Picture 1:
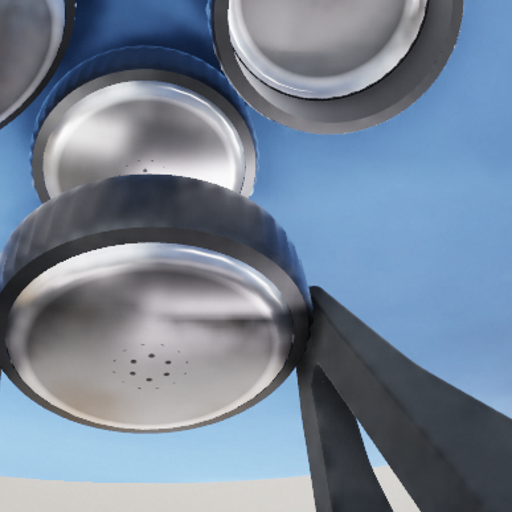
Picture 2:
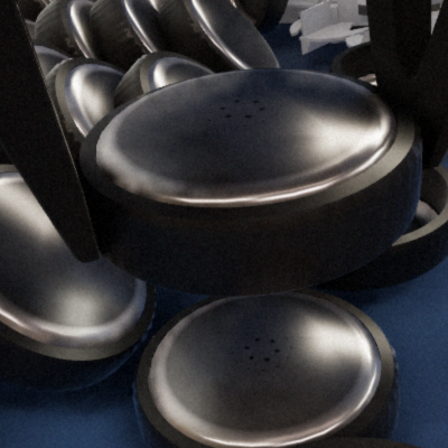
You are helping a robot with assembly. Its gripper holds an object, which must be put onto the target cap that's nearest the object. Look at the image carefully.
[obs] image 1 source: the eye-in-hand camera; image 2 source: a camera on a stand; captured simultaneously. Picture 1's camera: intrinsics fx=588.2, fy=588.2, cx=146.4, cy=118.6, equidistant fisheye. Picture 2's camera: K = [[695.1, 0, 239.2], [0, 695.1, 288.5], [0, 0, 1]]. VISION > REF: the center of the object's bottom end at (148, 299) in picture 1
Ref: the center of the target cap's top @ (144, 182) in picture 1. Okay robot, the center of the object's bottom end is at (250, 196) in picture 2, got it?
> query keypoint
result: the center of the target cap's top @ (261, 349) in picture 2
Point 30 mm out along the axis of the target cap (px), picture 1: (146, 265)
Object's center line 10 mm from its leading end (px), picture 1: (149, 339)
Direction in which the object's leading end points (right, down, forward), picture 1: [-0.01, -0.46, 0.89]
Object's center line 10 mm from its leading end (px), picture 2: (246, 144)
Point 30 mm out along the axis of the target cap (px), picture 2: (249, 228)
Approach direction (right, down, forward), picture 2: [0.10, 0.79, 0.60]
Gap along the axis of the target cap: 37.5 mm
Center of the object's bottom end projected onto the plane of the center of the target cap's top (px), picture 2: (266, 354)
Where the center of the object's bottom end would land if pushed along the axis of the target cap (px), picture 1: (145, 188)
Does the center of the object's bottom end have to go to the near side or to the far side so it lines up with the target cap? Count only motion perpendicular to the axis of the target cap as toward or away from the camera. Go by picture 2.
Far side
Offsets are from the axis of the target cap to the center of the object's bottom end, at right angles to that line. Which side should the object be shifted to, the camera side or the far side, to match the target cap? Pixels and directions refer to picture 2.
The far side, 1.7 mm.
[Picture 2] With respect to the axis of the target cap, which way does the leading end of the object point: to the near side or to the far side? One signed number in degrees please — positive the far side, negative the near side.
1
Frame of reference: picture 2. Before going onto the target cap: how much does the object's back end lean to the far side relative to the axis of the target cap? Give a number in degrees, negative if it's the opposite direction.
-1
